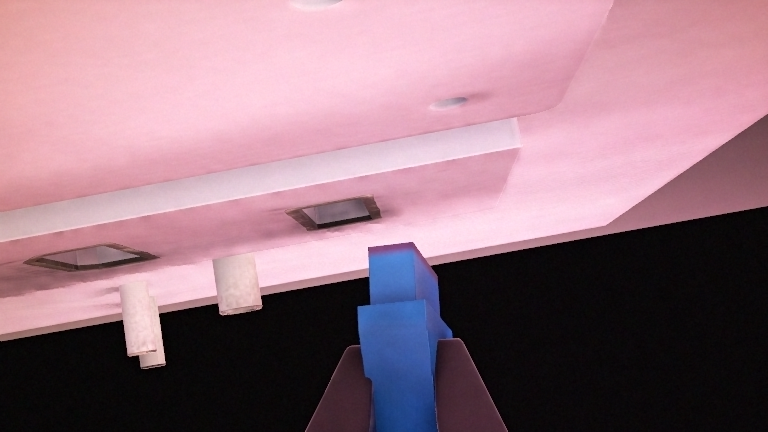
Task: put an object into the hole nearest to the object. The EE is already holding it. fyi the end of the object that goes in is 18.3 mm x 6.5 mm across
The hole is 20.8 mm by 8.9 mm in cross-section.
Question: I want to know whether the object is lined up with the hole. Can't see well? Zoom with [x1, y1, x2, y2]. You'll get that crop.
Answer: [160, 32, 560, 432]
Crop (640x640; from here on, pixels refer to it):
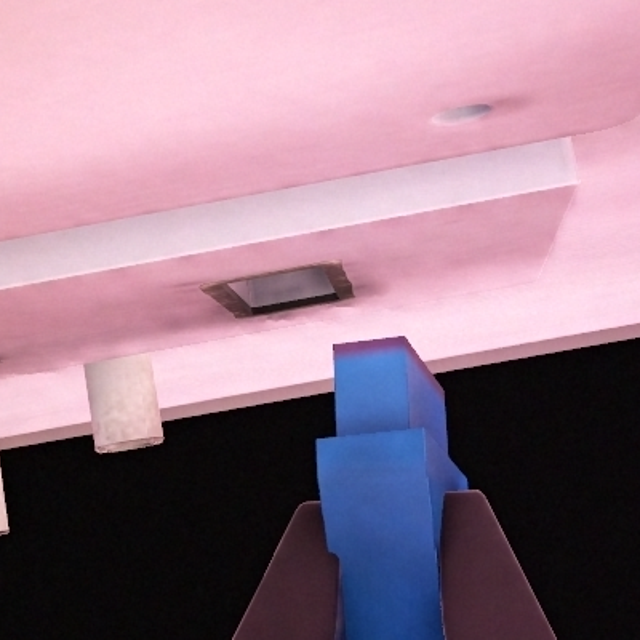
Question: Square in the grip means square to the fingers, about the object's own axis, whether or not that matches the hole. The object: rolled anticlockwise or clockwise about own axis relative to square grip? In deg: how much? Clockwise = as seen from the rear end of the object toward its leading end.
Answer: 8 degrees anticlockwise
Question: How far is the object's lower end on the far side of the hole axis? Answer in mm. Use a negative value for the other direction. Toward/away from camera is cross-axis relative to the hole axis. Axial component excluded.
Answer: 3
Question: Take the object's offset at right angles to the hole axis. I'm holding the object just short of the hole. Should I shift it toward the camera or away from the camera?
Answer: I should shift it toward the camera.
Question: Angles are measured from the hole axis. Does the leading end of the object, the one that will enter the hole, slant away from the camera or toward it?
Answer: away
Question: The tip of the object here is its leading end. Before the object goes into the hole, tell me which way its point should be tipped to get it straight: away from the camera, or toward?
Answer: Toward
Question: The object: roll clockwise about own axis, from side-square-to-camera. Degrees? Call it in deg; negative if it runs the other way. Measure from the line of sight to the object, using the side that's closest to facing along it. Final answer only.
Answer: -12
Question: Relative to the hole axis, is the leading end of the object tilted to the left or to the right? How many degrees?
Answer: 7 degrees right
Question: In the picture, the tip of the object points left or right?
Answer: right
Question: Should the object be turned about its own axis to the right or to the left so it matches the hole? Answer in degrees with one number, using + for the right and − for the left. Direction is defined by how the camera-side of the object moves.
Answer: 9
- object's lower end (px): (391, 368)
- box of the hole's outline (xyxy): [219, 265, 340, 314]
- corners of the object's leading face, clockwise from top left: (332, 344), (404, 335), (444, 390), (380, 397)
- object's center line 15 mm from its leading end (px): (400, 529)
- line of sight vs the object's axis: 73 degrees
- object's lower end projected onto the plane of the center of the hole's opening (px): (375, 281)
